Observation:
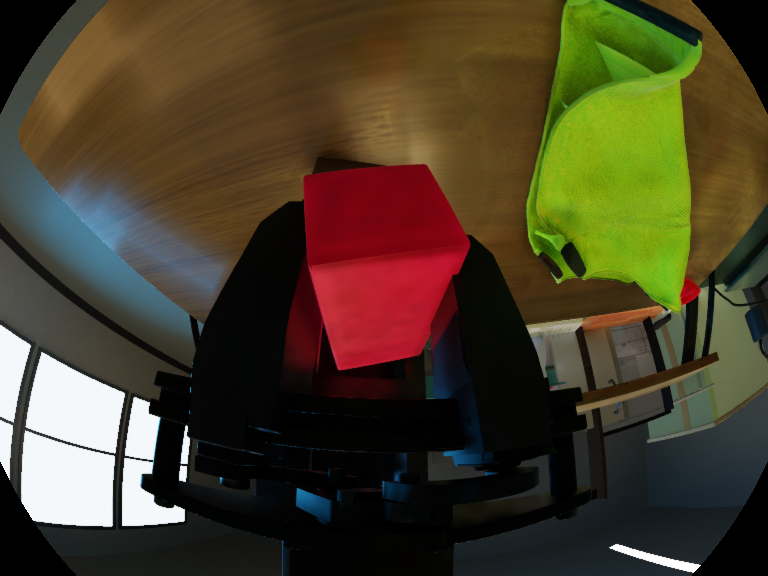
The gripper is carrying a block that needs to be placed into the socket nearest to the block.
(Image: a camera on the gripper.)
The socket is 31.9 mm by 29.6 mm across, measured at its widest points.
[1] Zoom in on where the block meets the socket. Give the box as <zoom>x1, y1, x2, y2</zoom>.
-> <zoom>240, 150, 540, 450</zoom>
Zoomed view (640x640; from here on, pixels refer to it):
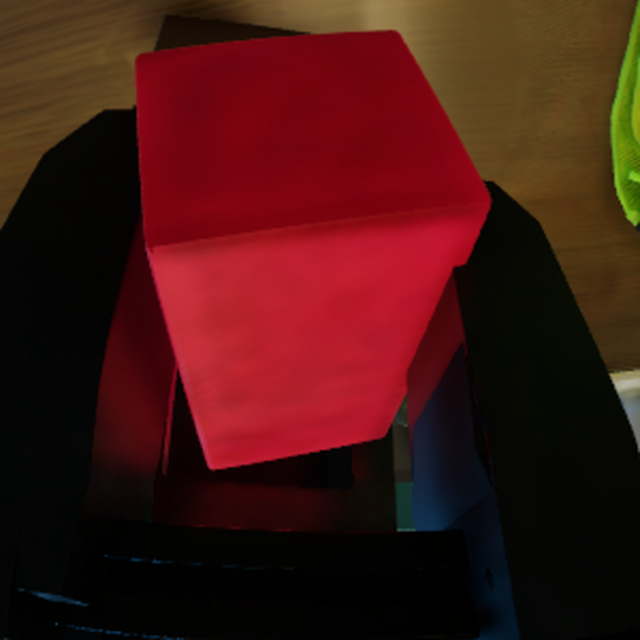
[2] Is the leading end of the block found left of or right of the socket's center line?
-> right
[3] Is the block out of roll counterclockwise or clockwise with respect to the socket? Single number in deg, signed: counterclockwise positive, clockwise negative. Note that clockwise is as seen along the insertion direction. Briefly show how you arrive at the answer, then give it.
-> Across its leading end, its midline runs from (196, 396) to (365, 367)
Matched to the socket, that would run from (196, 379) to (368, 384)
So it's rolled about 13° counterclockwise
So: 13
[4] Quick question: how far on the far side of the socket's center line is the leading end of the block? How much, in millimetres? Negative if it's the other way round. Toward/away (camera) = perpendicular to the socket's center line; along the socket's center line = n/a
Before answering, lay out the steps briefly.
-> Leading end at (282, 382), socket at (262, 402)
Gap along the axis ≈ 3.4 mm
Pushed straight in, it lands at (279, 390)
Its miss has a component of 17.4 px farther from the camera
Scale that way ≈ 5.24 px/mm
Offset = 17.4 / 5.24 = 3.3 mm
So: 3.3
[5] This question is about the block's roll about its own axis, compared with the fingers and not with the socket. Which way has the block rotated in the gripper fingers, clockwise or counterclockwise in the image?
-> Counterclockwise
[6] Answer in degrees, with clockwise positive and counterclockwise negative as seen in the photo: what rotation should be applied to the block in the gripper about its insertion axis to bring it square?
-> +13°
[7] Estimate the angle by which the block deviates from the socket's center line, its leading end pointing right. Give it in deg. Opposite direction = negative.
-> 8
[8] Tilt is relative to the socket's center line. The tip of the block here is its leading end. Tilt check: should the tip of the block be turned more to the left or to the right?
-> left
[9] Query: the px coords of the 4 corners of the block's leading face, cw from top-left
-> (186, 328), (345, 302), (386, 438), (209, 473)
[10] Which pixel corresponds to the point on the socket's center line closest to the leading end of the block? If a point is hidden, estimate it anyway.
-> (264, 394)
